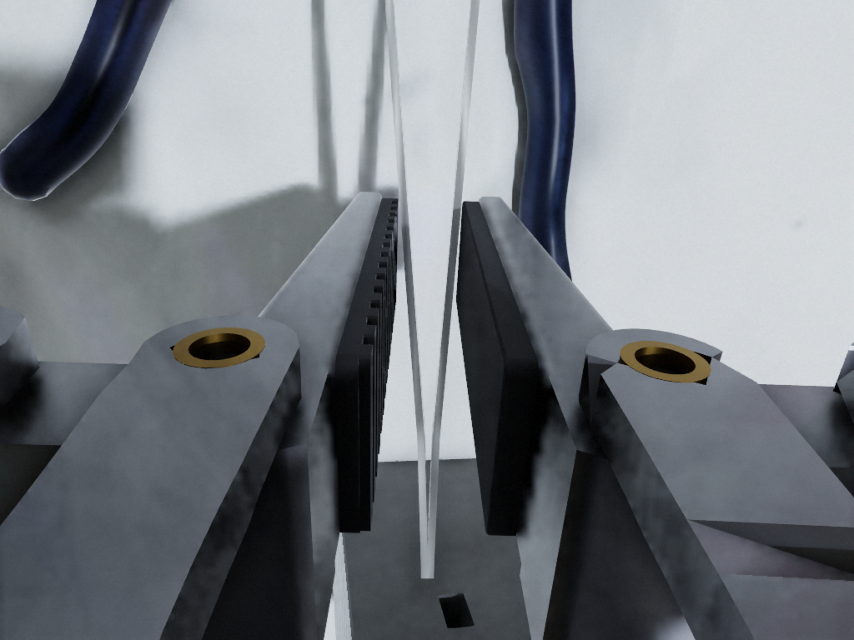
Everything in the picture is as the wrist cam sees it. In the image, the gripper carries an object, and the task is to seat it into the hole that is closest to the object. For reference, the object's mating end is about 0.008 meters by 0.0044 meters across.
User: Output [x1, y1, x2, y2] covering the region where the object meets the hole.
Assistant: [300, 390, 550, 640]
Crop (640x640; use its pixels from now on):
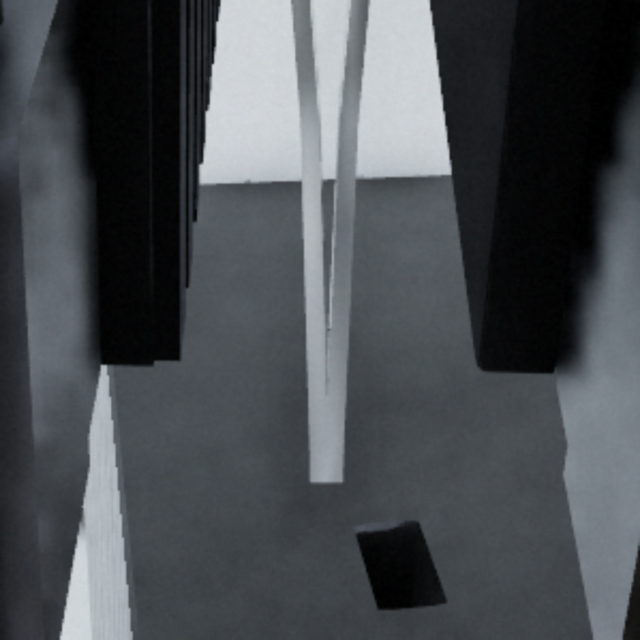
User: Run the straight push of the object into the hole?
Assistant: Not yet. Swing the object's tail end 4° to the right and 5° toward the viewer, pivoting on its leading end. Roll it 12° anticlockwise, as seen from its tail end. Shift the object 6 mm to the right and 7 mm toward the viewer. Then slide it straight in.
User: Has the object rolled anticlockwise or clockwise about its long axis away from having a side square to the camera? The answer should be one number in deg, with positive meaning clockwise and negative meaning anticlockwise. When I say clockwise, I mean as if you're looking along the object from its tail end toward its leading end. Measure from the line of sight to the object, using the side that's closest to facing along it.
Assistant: 0
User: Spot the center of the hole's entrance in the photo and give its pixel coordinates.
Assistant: (398, 563)
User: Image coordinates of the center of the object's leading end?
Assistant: (326, 460)
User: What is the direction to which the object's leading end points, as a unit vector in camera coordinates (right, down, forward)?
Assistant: [-0.01, 0.99, 0.17]
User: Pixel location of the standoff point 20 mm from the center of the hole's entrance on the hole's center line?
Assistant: (420, 334)
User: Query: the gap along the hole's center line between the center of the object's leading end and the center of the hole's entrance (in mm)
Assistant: 3 mm
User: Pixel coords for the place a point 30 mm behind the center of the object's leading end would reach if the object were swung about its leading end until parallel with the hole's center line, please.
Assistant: (352, 120)
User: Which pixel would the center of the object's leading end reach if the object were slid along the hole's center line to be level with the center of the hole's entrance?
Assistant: (323, 493)
